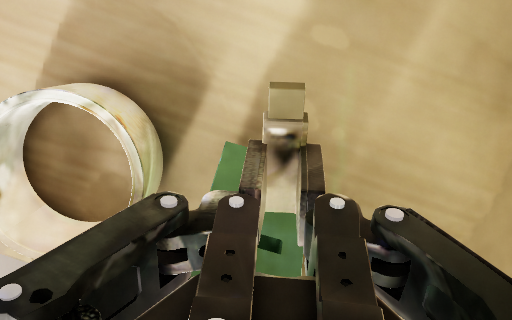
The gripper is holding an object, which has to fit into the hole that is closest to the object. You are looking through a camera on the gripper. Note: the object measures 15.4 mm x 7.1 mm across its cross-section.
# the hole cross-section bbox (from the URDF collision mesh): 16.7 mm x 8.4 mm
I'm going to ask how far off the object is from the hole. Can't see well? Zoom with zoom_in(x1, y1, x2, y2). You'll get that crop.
zoom_in(170, 50, 410, 290)
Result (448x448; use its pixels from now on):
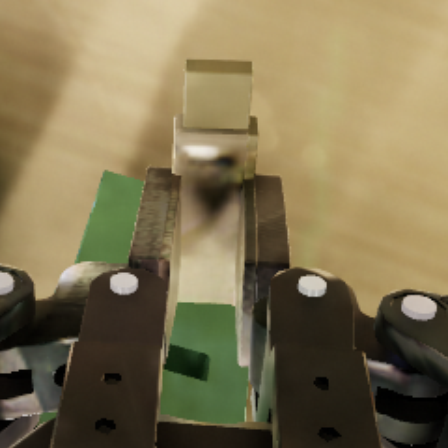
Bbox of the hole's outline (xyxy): [135, 335, 210, 381]
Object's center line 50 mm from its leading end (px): (217, 94)
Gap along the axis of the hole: 23.2 mm
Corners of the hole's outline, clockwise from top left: (141, 335), (210, 355), (207, 381), (135, 362)

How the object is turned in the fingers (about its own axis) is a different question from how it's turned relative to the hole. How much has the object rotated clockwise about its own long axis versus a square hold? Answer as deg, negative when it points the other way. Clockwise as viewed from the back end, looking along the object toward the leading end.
-2
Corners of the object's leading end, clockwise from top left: (169, 281), (240, 283), (241, 306), (168, 304)
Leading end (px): (205, 293)

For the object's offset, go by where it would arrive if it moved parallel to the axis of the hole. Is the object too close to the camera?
Yes.

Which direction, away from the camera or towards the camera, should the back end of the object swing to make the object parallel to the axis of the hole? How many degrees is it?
Away, 4°
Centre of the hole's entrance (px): (174, 358)

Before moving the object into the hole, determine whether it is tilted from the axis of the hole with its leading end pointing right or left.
Right

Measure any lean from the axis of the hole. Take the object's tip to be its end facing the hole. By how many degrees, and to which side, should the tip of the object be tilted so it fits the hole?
12° to the left

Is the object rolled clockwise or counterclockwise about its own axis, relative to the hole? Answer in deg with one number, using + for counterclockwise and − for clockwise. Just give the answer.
7
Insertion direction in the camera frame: [-0.24, 0.75, 0.61]
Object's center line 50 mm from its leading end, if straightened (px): (280, 101)
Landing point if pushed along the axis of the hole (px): (177, 364)
